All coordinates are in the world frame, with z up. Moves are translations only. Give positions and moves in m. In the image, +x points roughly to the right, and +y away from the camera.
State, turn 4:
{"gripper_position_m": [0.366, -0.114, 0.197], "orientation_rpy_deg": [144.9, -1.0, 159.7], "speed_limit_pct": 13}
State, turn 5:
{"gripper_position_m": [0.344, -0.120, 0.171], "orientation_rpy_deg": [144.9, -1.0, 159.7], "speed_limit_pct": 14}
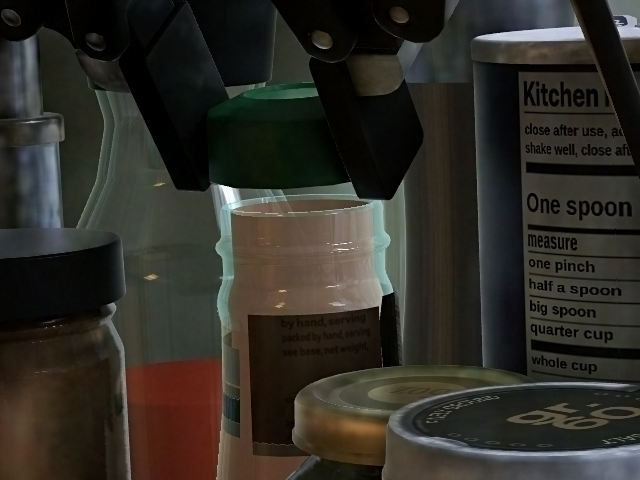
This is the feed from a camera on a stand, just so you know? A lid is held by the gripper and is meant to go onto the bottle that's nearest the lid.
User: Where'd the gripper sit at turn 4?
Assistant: [0.366, -0.114, 0.197]
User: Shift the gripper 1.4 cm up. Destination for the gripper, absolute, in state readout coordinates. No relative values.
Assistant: [0.344, -0.120, 0.185]
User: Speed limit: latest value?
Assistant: 14%
